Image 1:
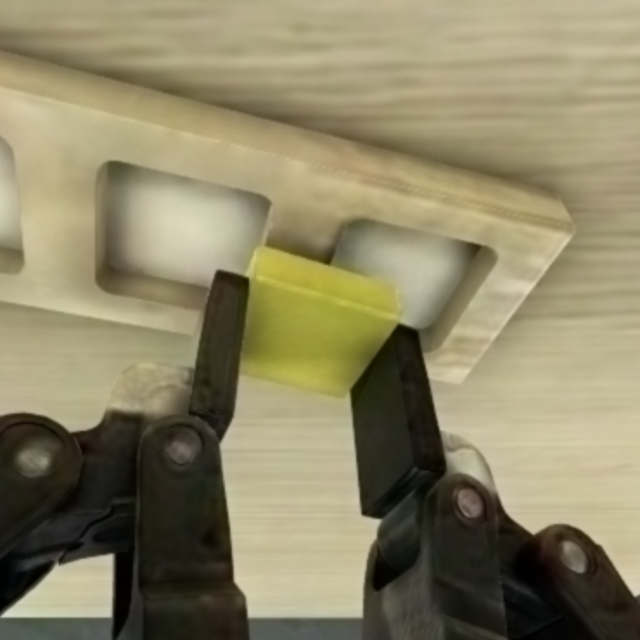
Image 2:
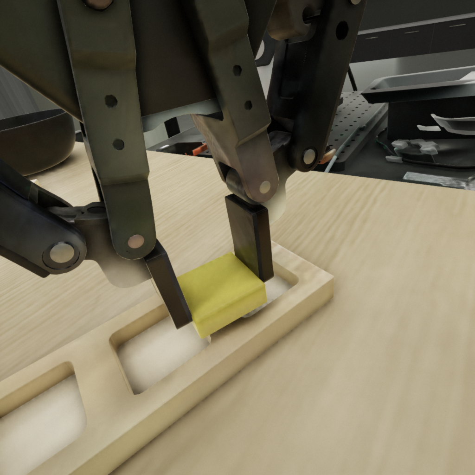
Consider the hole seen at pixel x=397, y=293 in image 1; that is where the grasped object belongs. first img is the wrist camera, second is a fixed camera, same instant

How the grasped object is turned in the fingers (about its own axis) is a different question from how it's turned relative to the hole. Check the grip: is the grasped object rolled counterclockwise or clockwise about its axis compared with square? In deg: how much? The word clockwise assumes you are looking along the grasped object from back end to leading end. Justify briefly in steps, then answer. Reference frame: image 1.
Across its leading end, its midline runs from (237, 292) to (367, 328)
Square in the fingers, that would run from (237, 292) to (367, 328)
So it's rolled about 0°
=> 0°

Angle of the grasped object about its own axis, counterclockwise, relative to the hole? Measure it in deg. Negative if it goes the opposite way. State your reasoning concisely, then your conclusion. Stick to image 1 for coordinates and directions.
Across its leading end, its midline runs from (237, 292) to (367, 328)
Matched to the hole, that would run from (235, 297) to (370, 323)
So it's rolled about 6° clockwise
=> -6

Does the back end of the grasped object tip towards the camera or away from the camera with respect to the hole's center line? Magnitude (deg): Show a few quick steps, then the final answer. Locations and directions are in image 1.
Leading end at (304, 310)
10 mm back along its center line: (304, 343)
If it were straight, that would be at (304, 343)
The difference has a component of 0.0 px away from the camera
At about 3.19 px/mm, that's 0.0 / 3.19 = 0.0 mm
Its back end leans asin(0.0 / 10) = 0° that way
=> 0°
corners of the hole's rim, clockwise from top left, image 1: (350, 214), (505, 250), (434, 356), (303, 331)
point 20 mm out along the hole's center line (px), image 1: (408, 358)
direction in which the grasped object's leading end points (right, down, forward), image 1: [0.01, -0.72, 0.70]
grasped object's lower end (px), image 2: (220, 299)
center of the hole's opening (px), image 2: (250, 279)
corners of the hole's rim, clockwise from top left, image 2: (202, 279), (255, 249), (302, 279), (244, 320)
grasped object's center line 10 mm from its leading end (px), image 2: (215, 283)
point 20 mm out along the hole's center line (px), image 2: (245, 247)
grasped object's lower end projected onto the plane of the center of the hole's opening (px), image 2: (222, 308)
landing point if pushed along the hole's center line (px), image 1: (304, 293)

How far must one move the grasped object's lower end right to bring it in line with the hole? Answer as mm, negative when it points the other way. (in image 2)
16.0

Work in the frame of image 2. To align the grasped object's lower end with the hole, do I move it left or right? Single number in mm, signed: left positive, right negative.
-16.0
